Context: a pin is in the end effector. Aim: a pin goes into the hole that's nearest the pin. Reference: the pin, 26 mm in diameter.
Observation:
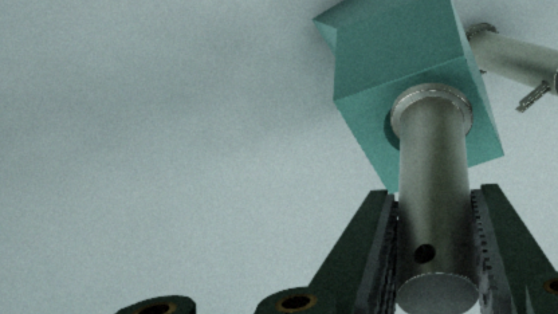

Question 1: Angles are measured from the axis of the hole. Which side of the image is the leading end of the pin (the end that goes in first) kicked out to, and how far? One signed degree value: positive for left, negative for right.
-4°
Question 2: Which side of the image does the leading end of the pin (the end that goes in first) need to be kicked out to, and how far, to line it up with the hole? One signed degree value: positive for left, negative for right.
4°
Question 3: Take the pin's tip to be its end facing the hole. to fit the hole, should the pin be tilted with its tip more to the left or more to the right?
left
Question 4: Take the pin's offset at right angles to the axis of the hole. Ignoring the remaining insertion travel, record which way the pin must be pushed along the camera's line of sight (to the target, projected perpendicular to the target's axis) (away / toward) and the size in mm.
Away, 12.4 mm
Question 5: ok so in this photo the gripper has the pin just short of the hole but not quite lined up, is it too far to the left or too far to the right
too far to the right
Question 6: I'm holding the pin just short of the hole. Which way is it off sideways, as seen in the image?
Right.
